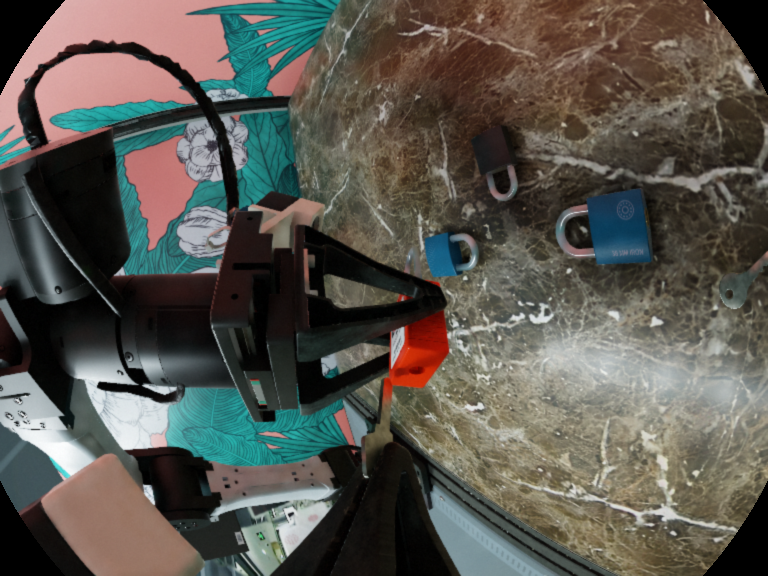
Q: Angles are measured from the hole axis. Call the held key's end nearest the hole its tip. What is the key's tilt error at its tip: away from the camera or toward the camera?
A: The tip is off by 10.5° away from the camera.
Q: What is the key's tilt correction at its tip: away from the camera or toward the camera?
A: The tip needs 10.5° toward the camera.
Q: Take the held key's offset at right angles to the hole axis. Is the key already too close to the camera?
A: No
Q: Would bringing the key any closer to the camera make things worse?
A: No
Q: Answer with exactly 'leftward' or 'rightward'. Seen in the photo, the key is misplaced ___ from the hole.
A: leftward
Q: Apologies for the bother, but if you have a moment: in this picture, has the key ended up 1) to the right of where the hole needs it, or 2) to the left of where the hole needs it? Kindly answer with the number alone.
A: 2
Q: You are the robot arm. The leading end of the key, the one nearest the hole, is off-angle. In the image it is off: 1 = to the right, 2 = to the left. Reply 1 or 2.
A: 1
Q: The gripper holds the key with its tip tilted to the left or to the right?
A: The tip is tilted to the right.
